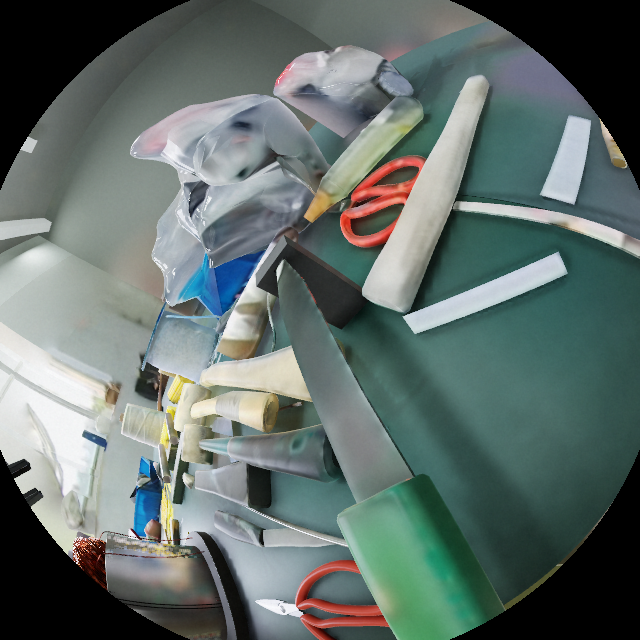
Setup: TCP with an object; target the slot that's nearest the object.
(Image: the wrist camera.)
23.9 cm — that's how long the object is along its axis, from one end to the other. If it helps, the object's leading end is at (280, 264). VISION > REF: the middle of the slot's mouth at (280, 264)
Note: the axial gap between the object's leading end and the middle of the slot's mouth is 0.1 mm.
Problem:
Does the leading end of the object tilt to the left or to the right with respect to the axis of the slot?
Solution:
left

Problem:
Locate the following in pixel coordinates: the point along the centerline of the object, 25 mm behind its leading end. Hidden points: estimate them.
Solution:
(290, 284)

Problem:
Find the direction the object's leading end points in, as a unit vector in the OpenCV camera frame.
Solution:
[-0.33, -0.59, 0.74]

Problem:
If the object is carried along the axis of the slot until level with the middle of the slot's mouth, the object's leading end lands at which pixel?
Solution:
(280, 264)

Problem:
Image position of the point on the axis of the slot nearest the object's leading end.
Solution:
(280, 264)
